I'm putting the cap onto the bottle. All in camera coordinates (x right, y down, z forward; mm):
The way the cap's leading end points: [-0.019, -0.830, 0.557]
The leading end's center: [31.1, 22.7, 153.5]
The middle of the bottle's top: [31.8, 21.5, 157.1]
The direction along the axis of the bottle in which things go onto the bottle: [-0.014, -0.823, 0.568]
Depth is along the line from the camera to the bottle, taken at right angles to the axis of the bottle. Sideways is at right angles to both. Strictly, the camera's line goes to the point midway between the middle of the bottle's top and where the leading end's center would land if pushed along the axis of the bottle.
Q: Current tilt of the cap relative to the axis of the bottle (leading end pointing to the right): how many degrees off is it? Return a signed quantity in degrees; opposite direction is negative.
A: 0
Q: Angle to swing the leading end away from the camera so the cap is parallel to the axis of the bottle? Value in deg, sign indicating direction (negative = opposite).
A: 1
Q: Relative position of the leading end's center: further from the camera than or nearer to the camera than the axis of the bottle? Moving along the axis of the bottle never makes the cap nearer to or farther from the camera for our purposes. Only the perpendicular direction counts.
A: Nearer
